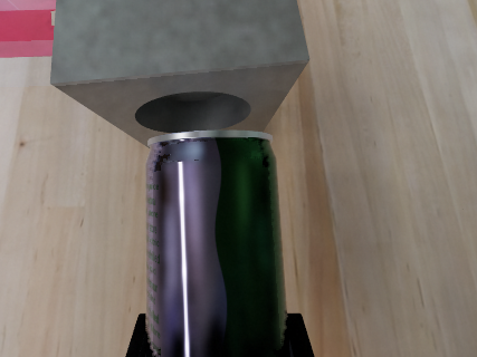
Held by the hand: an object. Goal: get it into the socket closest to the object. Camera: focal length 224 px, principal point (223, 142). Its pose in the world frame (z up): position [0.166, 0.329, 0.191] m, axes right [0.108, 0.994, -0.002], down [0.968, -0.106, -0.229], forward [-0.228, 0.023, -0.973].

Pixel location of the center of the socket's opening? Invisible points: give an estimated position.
(195, 117)

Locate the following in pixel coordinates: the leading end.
(211, 140)

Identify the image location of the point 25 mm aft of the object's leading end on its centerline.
(213, 200)

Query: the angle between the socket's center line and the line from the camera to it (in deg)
70

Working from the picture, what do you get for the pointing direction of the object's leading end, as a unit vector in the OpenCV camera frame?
[-0.04, -0.99, 0.11]

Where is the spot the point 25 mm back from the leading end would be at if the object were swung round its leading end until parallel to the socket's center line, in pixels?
(217, 200)

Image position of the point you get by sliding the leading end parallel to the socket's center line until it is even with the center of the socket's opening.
(207, 104)

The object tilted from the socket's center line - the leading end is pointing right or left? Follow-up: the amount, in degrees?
3 degrees right

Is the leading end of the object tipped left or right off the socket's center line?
Right

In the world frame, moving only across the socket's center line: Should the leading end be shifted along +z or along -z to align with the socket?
-z

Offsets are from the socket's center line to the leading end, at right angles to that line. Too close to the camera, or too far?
Too close.

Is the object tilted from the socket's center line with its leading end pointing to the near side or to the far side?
Near side

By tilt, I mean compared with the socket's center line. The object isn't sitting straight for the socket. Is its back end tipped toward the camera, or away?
Away

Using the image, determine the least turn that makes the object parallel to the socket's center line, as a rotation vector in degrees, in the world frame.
[0, -7, 4]

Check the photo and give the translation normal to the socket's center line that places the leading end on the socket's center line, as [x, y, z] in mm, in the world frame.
[0.0, -7.4, -15.2]
